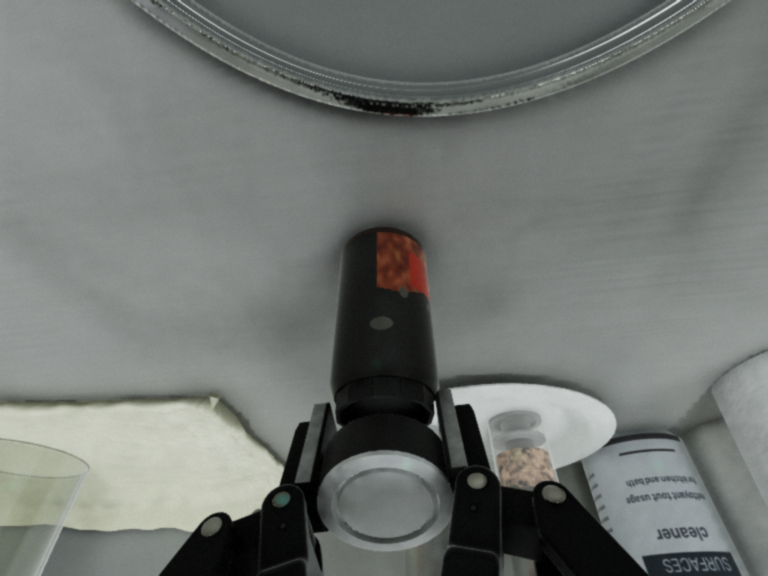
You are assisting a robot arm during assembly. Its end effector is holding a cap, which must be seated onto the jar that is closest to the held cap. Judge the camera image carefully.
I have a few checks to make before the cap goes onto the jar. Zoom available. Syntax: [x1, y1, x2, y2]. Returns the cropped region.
[320, 360, 510, 550]
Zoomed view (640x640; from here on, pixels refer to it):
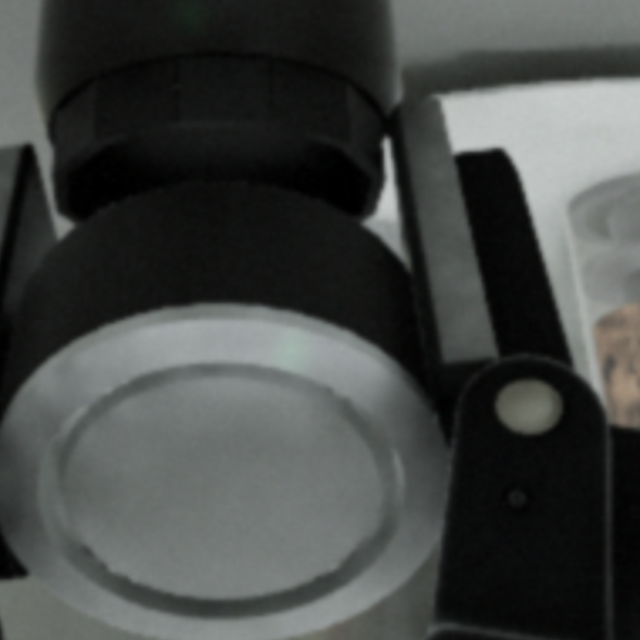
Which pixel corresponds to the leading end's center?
[221, 344]
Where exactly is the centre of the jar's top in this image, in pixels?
[218, 195]
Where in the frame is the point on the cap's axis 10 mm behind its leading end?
[221, 429]
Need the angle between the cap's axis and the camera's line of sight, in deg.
47
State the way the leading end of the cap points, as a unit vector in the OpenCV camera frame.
[0.00, -0.40, 0.92]
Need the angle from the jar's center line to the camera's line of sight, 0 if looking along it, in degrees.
67
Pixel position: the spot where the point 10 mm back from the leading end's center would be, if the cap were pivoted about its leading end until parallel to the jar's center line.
[222, 453]
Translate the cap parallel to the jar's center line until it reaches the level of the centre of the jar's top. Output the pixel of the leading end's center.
[219, 202]
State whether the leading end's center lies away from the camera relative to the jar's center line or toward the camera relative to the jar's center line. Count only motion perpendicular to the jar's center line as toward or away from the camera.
away
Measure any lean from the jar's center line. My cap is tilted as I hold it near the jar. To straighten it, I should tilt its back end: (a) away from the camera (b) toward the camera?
a
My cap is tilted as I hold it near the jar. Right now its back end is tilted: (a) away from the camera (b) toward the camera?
b
